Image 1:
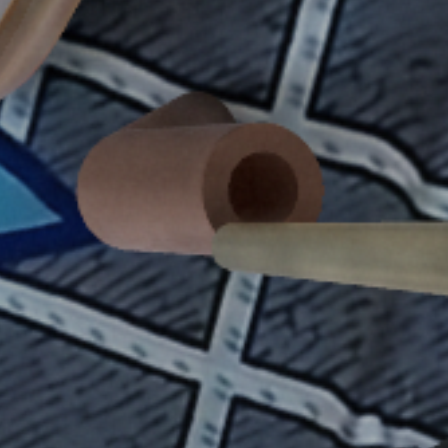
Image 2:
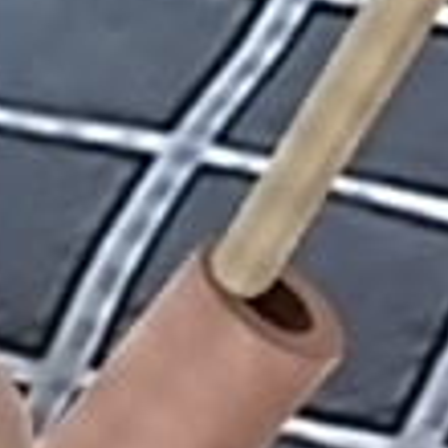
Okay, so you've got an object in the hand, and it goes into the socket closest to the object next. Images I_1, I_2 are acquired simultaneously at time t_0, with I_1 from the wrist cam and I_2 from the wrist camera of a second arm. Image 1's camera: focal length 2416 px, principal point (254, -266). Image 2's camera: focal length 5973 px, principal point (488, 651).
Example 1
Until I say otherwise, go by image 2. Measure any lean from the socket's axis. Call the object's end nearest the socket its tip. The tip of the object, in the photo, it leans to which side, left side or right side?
right

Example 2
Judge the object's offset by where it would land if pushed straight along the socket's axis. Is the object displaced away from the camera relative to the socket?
No

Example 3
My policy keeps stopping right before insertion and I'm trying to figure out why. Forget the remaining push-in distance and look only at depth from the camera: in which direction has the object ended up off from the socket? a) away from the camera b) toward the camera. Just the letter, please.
b

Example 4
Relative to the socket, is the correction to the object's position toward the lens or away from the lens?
Away from the lens

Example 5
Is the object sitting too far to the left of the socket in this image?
Yes

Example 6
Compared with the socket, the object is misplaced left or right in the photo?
Left
